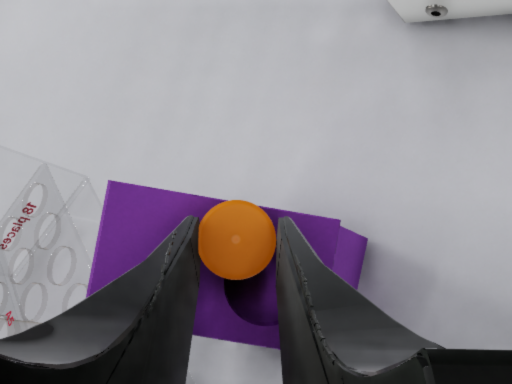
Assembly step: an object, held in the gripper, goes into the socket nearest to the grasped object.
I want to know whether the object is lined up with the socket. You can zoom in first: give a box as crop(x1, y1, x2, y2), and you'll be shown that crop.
crop(100, 120, 360, 380)
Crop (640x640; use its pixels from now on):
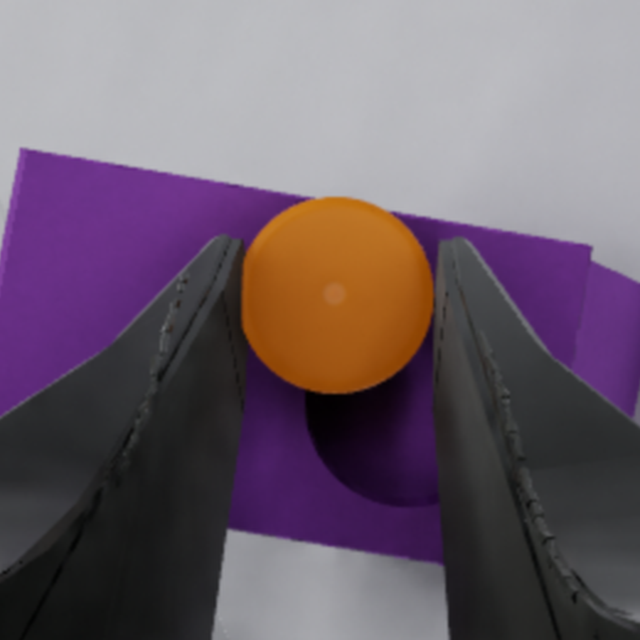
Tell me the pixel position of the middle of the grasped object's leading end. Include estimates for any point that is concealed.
[339, 297]
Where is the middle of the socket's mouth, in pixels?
[408, 401]
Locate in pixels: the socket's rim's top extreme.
[408, 296]
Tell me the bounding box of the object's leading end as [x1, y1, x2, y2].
[246, 204, 433, 392]
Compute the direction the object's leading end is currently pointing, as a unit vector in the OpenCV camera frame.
[0.02, 0.12, 0.99]
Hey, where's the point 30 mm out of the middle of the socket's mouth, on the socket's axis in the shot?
[425, 431]
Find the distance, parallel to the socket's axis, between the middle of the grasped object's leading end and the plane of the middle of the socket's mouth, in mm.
Can't tell exactly from nearly end-on: probably 0 to 10 mm. A look from the side would settle it.
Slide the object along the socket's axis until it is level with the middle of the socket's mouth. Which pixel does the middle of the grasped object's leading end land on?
[339, 297]
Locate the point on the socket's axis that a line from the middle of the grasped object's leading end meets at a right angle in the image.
[409, 403]
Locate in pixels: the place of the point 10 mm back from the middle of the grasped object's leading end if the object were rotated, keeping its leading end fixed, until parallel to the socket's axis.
[339, 298]
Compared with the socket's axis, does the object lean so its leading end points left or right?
Right
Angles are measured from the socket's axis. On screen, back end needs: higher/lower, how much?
Lower, 3°
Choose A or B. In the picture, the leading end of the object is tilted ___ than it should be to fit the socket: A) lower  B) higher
A
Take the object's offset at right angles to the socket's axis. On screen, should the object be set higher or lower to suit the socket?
lower
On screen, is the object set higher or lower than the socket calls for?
higher
